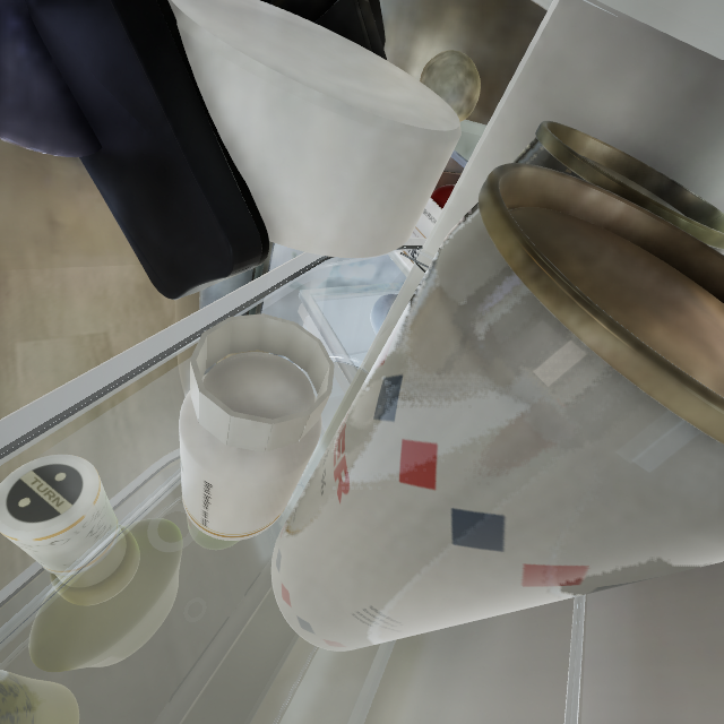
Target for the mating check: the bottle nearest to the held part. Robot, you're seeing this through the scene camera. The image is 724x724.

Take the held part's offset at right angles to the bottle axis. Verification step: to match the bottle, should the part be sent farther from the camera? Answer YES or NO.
NO

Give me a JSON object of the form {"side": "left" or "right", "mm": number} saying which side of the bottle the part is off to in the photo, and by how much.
{"side": "left", "mm": 2}

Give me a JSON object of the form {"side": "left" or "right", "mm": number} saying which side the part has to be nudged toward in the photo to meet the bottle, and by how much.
{"side": "right", "mm": 2}

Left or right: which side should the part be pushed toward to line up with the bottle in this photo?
right
